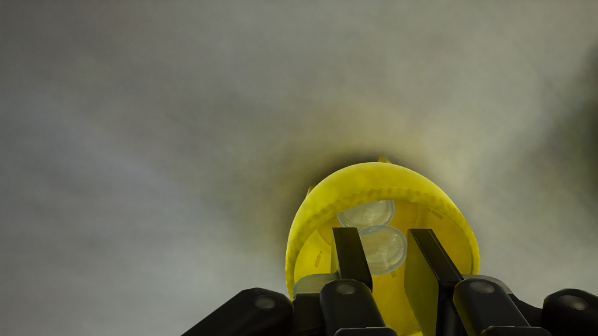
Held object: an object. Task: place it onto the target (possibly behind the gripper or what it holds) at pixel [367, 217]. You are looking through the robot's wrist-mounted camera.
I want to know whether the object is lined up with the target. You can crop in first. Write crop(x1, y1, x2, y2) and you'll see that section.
crop(320, 170, 440, 290)
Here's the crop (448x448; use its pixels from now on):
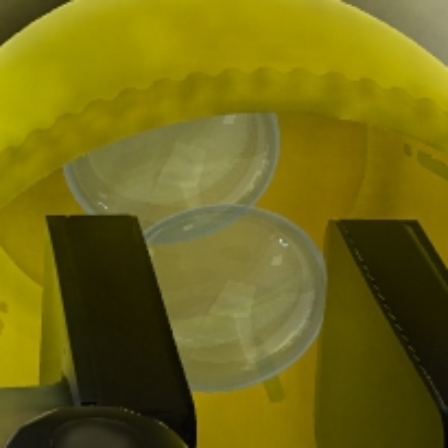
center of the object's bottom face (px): [212, 277]
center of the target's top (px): [179, 178]
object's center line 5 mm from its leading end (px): [220, 320]
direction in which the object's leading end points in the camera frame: [-0.02, -0.62, 0.79]
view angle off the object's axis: 46.9°
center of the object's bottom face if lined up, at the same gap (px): [200, 255]
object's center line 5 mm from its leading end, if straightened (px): [222, 313]
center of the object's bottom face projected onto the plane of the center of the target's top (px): [190, 199]
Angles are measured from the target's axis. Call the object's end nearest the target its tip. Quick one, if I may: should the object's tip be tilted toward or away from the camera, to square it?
Away
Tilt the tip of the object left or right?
Left
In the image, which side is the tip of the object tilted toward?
Right
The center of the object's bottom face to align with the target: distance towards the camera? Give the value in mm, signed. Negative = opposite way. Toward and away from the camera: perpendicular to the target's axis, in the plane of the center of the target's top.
2.5
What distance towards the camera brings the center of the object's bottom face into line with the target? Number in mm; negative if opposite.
2.5
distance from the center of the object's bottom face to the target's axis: 2.6 mm
